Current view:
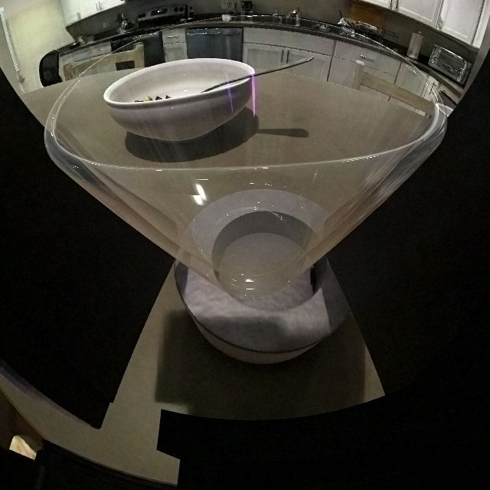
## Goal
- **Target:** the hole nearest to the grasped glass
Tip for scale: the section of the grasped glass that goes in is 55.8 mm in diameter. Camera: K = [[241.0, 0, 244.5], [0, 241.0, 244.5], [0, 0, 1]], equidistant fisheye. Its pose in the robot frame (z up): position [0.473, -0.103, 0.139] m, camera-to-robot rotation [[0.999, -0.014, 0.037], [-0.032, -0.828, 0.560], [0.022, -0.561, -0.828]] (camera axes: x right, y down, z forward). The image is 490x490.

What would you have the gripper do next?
Swing the grasped glass's top 3° to the right and 8° away from the viewer, pivoting on its bottom. Move the grasped glass 9.6 mm to the right and 1.6 mm away from the viewer. Then slide it straight in.
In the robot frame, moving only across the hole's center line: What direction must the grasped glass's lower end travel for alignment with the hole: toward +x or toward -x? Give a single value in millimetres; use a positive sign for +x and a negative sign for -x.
9.7
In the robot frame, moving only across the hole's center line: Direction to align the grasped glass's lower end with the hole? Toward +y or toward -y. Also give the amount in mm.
-y, 0.3 mm
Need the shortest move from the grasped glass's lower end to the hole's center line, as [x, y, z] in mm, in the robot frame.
[9.7, -0.3, 0.0]
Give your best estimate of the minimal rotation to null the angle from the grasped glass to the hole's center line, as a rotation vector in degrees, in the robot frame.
[-7, 4, 0]
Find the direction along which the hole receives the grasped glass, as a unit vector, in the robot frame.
[0.00, 0.00, -1.00]
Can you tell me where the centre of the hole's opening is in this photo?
(270, 254)
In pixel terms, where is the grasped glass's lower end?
(251, 244)
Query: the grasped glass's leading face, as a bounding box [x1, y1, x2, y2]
[196, 200, 306, 297]
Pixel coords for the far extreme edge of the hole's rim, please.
(275, 211)
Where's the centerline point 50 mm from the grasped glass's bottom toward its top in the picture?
(247, 161)
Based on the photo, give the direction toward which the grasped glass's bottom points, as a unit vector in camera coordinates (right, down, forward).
[0.04, 0.45, 0.89]
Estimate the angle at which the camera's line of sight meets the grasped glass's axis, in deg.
27°
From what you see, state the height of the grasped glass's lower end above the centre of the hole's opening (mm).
9.0 mm
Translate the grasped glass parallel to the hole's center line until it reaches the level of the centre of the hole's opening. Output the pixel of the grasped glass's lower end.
(250, 254)
